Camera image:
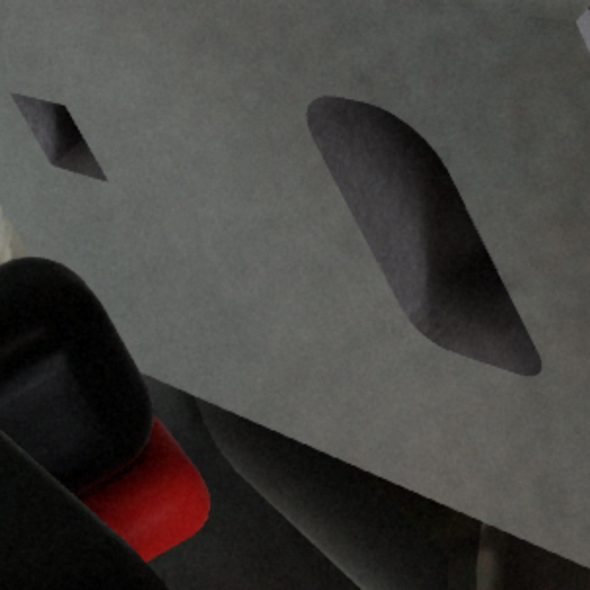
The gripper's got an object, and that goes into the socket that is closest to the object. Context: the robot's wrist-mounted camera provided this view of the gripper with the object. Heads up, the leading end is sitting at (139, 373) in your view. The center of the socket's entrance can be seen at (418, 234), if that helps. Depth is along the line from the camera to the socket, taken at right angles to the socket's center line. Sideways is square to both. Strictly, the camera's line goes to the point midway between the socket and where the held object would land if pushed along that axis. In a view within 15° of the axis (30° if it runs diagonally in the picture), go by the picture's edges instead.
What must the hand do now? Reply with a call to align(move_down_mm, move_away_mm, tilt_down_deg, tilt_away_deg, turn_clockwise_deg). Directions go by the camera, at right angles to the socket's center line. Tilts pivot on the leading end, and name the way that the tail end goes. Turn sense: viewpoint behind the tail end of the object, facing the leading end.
align(5.0, -6.0, 12, -14, -1)
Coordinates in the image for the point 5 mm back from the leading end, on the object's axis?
(68, 415)
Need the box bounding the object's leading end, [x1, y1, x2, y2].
[63, 246, 224, 512]
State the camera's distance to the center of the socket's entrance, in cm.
12.3 cm
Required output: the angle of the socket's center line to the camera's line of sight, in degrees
63
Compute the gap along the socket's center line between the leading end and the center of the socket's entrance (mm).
16.6
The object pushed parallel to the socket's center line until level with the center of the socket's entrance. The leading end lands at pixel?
(322, 205)
